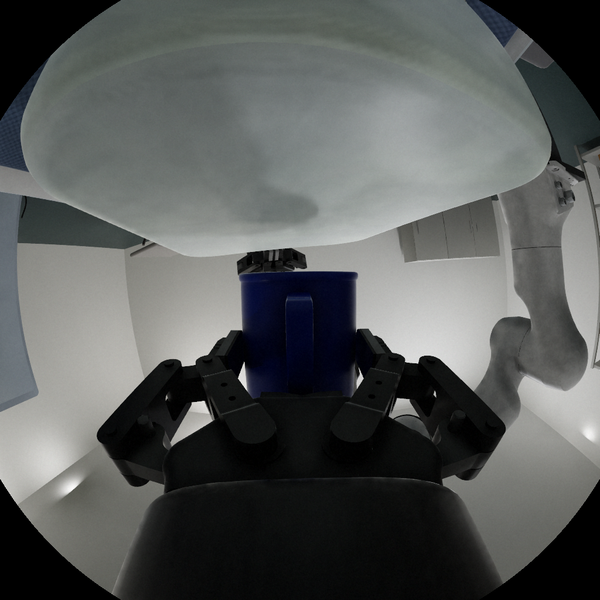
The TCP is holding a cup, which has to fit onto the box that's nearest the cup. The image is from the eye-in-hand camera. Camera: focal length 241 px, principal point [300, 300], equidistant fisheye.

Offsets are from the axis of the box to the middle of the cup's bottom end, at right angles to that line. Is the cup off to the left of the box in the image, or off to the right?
It's off to the left.

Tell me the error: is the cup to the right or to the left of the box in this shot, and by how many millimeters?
To the left, 1 millimeter

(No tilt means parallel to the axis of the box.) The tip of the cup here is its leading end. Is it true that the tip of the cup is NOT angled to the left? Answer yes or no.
yes
